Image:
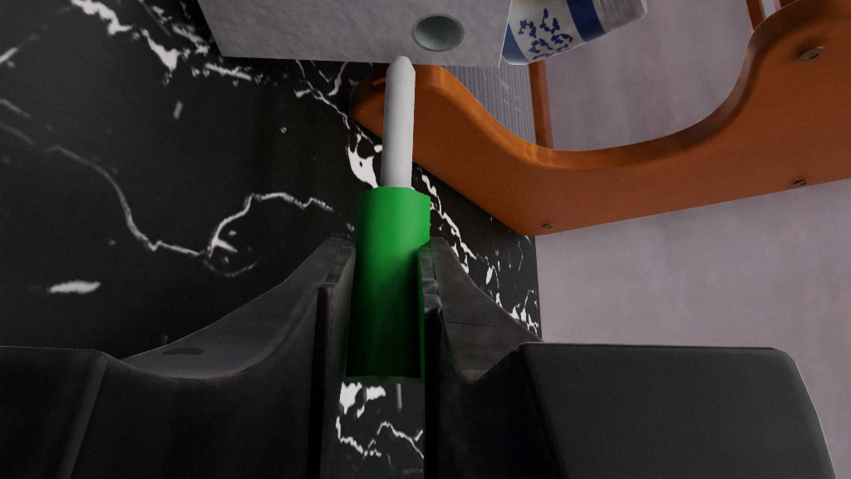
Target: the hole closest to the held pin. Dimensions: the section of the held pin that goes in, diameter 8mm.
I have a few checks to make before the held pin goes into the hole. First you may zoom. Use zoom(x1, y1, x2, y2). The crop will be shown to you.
zoom(320, 0, 500, 180)
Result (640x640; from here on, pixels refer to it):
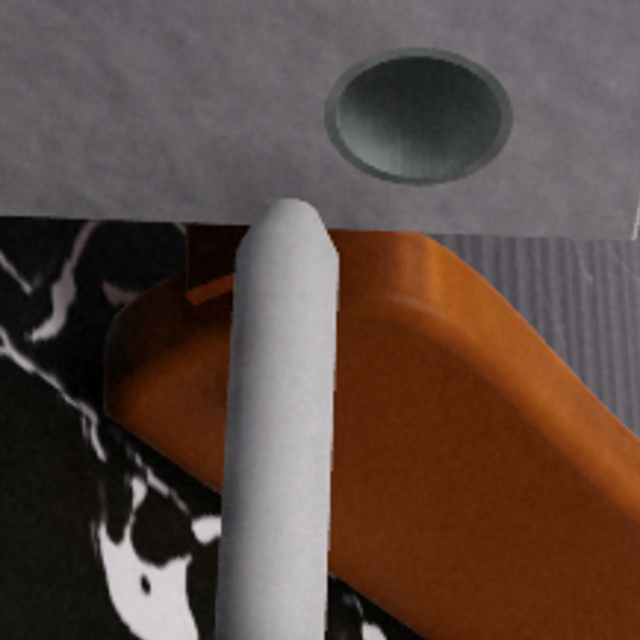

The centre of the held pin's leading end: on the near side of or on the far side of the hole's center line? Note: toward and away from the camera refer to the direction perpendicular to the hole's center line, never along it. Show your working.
Leading end at (289, 214), hole at (418, 119)
Gap along the axis ≈ 6.5 mm
Pushed straight in, it lands at (293, 150)
Its miss has a component of 38.2 px to the far side
Scale that way ≈ 9.16 px/mm
Offset = 38.2 / 9.16 = 4.2 mm
Answer: far side

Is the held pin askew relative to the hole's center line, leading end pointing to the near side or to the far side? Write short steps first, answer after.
If it were straight, the held pin would be seen about 49° from end-on
It's seen about 54° from end-on
Its tail end leans 54 - 49 = 5° to the far side, so its leading end points to the near side
Answer: near side

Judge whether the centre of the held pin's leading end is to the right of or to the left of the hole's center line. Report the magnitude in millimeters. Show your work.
Leading end at (289, 214), hole at (418, 119)
Gap along the axis ≈ 6.5 mm
Pushed straight in, it lands at (293, 150)
Its miss has a component of 123.1 px left
Scale that way ≈ 12.67 px/mm
Offset = 123.1 / 12.67 = 9.7 mm
Answer: left, 9.7 mm
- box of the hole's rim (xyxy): [336, 57, 500, 177]
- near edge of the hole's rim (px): (423, 56)
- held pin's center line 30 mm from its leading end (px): (273, 559)
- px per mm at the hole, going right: 12.8
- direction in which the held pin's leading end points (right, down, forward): [0.03, -0.95, 0.33]
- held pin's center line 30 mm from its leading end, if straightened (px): (267, 542)
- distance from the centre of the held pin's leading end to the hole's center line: 10.6 mm
